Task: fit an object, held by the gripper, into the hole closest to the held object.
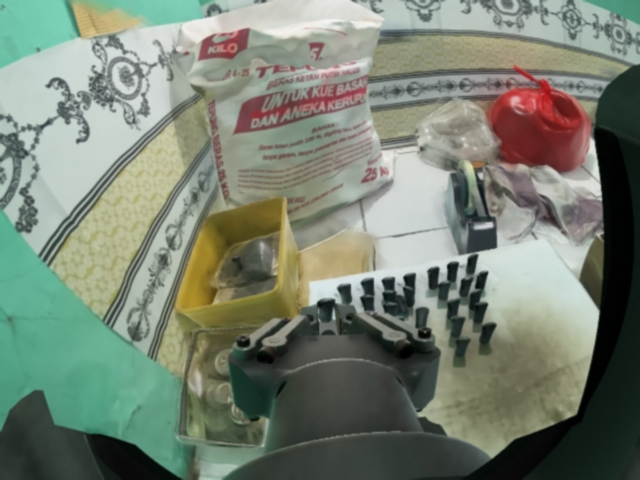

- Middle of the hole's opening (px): (327, 336)
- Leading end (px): (325, 317)
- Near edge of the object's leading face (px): (327, 323)
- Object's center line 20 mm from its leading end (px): (326, 303)
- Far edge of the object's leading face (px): (323, 311)
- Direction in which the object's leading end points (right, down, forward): [0.00, 0.74, 0.68]
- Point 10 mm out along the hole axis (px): (325, 330)
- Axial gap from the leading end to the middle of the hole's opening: 20.6 mm
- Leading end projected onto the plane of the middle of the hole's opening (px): (330, 329)
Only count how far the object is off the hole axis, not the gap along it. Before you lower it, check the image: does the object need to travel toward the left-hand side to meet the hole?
Yes
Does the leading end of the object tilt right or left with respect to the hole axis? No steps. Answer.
Left
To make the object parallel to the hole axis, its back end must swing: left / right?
Left
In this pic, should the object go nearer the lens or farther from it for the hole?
Nearer
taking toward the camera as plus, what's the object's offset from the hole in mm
-5.4 mm
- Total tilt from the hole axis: 12°
